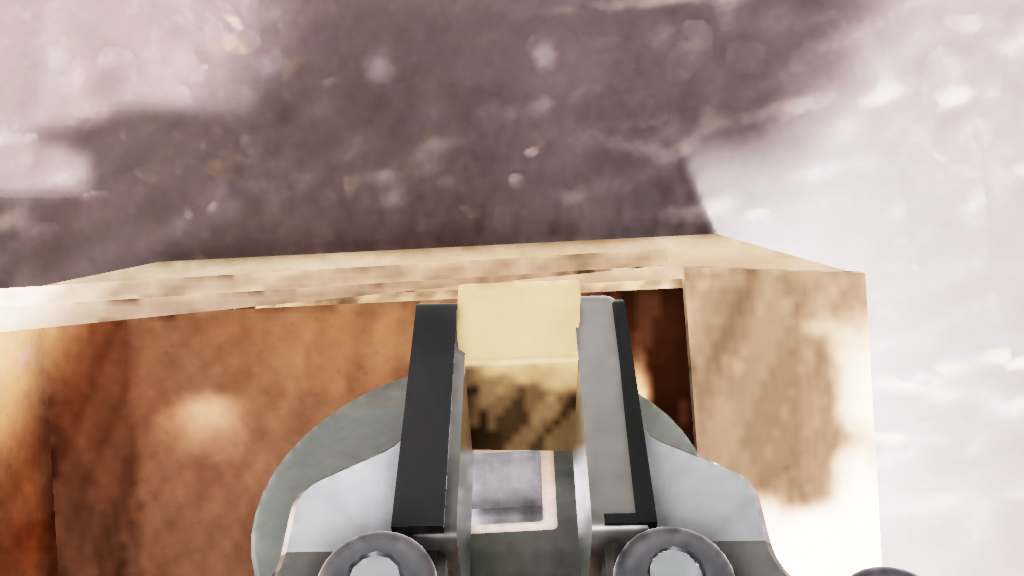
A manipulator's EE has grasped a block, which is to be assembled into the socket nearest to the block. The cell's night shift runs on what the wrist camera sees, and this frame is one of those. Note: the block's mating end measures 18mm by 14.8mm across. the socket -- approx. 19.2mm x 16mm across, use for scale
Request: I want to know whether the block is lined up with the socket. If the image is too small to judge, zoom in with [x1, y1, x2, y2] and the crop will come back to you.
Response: [320, 216, 680, 576]
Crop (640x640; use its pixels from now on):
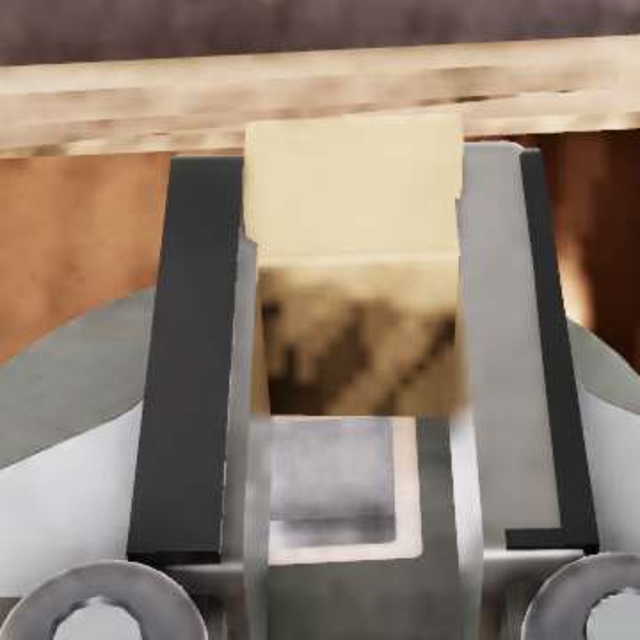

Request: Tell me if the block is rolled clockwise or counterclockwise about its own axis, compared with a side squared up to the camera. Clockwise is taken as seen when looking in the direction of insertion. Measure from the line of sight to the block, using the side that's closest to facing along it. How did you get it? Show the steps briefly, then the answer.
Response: Across its leading end, its midline runs from (253, 343) to (467, 345)
Square to the camera, that would run from (253, 340) to (468, 348)
So it's rolled about 2° counterclockwise
Answer: Counterclockwise

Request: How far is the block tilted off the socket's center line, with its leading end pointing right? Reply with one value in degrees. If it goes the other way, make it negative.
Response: -4

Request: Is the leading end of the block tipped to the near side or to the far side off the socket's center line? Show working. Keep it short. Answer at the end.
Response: Leading end at (360, 344)
20 mm back along its center line: (367, 179)
If it were straight, that would be at (341, 136)
The difference has a component of 37.0 px to the near side
At about 6.84 px/mm, that's 37.0 / 6.84 = 5.4 mm
Its back end leans asin(5.4 / 20) = 16° that way, so its leading end points to the far side
Answer: Far side

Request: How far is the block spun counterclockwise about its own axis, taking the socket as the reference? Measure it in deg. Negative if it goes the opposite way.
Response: 0

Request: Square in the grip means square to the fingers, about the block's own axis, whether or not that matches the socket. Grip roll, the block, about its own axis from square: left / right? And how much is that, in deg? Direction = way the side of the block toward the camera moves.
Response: Left, 1°

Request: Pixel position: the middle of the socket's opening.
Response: (284, 482)

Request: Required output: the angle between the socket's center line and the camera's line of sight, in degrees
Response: 48°

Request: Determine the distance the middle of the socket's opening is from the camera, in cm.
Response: 13.8 cm

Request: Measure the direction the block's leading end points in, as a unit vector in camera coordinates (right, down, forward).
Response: [-0.01, 0.71, 0.71]

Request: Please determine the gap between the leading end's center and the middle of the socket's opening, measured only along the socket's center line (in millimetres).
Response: 14.2 mm

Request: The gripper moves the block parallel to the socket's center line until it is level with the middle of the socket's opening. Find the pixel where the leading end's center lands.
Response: (372, 473)
